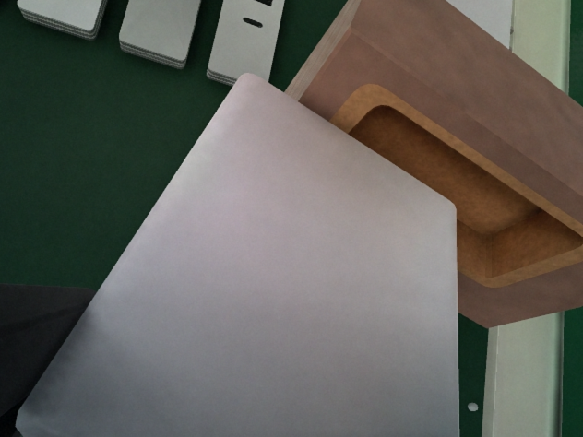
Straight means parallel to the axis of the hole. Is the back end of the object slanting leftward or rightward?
It slants rightward.
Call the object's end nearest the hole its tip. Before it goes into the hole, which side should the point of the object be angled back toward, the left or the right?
It should be angled back toward the right.
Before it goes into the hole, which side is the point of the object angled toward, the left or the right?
It's angled toward the left.
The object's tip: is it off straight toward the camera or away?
Away, by 3.4°.
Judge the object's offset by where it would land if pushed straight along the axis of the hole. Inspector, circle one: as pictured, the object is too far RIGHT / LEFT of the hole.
Left
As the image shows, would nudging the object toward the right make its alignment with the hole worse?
No
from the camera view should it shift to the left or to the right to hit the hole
to the right
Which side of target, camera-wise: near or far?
Near.
